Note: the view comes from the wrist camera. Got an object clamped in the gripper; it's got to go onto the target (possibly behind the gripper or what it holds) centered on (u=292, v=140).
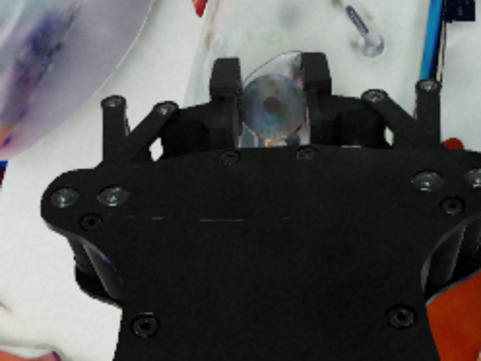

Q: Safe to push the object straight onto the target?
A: No. Swing the object's rear end 7° left, pivoting on its leading end. Shift the object 2.7 mm right and 7.9 mm down in the image. Then slide it straight on.
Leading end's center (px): (274, 110)
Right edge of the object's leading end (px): (306, 110)
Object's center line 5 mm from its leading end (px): (273, 108)
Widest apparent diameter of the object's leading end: 64 px
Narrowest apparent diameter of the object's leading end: 62 px
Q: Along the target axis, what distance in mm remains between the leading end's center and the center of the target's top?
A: Can't tell exactly when looking along the axis: probably 13 to 32 mm. A side view would help.
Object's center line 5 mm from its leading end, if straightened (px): (271, 108)
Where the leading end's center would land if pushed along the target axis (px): (285, 120)
